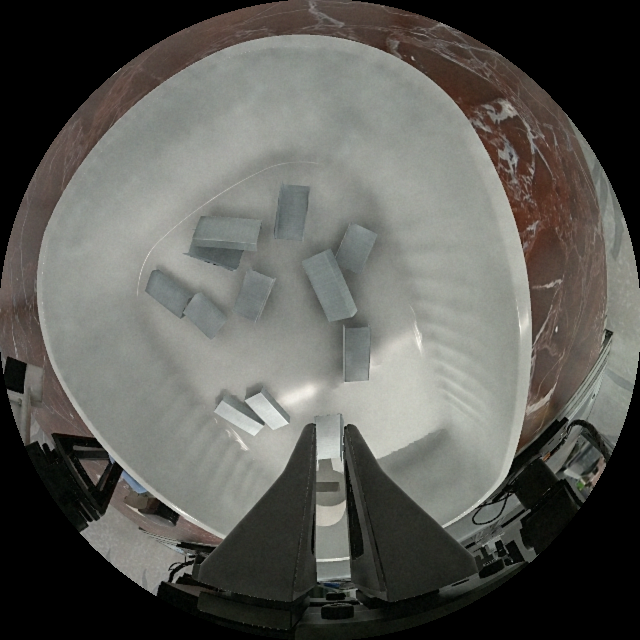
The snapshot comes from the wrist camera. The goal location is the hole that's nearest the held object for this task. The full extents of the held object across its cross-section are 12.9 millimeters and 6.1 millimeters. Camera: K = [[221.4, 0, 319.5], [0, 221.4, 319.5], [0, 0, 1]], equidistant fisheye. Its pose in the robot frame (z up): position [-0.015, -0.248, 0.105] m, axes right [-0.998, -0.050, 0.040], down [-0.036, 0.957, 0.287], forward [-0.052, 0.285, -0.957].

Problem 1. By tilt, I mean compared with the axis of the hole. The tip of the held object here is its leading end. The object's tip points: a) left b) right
b

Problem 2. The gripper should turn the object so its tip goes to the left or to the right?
So the tip goes to the left.

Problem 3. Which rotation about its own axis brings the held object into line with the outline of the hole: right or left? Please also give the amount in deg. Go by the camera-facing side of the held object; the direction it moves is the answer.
4 degrees left

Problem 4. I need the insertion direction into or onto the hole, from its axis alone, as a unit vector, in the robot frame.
[0.00, 1.00, 0.00]

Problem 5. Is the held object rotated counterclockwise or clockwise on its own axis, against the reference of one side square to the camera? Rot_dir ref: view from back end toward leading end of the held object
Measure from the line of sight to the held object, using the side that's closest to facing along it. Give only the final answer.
Counterclockwise

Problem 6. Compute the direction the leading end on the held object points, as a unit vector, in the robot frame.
[-0.08, 0.99, 0.09]

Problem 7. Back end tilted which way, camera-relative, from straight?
Away from the camera.

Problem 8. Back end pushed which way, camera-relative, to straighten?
Toward the camera.

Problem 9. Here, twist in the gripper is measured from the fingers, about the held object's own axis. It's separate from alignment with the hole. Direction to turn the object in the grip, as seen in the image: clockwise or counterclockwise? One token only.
clockwise

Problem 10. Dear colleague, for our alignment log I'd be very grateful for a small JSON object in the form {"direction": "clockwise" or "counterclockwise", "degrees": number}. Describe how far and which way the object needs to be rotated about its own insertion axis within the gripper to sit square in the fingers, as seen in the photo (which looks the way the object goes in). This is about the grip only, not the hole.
{"direction": "clockwise", "degrees": 6}

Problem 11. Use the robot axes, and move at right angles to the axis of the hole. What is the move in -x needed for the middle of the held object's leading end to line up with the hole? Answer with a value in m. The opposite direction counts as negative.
-0.0004

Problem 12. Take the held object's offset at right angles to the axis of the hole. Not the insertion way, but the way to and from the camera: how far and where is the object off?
6.5 mm too far from the camera

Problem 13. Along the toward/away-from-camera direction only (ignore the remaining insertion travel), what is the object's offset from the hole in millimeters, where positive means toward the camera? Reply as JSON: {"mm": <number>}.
{"mm": -6.5}

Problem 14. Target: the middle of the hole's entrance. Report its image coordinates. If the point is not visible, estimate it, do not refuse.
[327, 486]

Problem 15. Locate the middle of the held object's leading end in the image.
[329, 461]

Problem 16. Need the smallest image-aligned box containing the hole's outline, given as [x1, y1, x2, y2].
[314, 481, 340, 491]

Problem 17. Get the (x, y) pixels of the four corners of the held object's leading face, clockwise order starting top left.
[316, 459], [340, 456], [343, 464], [317, 467]

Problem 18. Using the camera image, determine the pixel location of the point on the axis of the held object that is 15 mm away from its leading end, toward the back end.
[329, 441]

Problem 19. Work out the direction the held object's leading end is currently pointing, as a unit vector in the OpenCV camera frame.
[0.04, 0.98, 0.20]

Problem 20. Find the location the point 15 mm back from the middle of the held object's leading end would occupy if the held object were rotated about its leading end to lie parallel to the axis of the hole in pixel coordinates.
[331, 443]

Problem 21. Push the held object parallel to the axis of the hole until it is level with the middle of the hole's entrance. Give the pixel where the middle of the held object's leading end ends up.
[327, 477]
